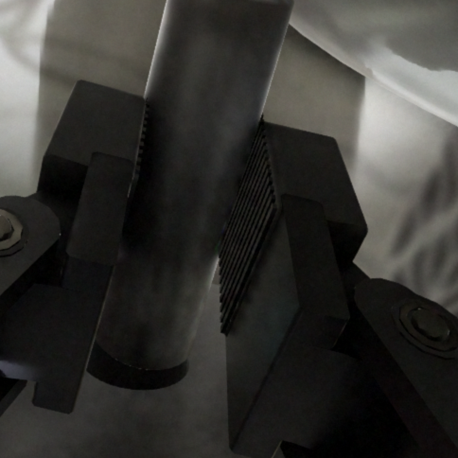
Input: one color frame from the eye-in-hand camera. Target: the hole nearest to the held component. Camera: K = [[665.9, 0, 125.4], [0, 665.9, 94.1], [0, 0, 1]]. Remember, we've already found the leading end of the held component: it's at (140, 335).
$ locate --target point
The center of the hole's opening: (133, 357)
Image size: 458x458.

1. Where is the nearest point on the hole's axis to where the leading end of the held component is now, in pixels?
(136, 335)

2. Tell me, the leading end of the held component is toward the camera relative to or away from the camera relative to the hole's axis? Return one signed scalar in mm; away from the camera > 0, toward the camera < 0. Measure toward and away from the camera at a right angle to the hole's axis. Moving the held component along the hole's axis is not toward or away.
0.1

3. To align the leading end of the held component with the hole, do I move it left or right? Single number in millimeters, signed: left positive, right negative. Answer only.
0.6

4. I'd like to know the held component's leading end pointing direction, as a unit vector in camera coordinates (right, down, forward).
[-0.21, 0.93, 0.30]

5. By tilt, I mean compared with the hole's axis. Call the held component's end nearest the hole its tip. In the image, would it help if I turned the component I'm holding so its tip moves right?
Yes

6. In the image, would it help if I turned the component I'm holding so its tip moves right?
Yes

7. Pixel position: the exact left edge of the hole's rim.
(78, 350)

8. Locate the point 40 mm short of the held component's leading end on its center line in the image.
(218, 41)

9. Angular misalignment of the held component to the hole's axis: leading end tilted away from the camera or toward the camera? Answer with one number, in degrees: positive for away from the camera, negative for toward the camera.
9

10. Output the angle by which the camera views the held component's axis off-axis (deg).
53°

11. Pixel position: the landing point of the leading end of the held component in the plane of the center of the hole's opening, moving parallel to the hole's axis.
(138, 357)
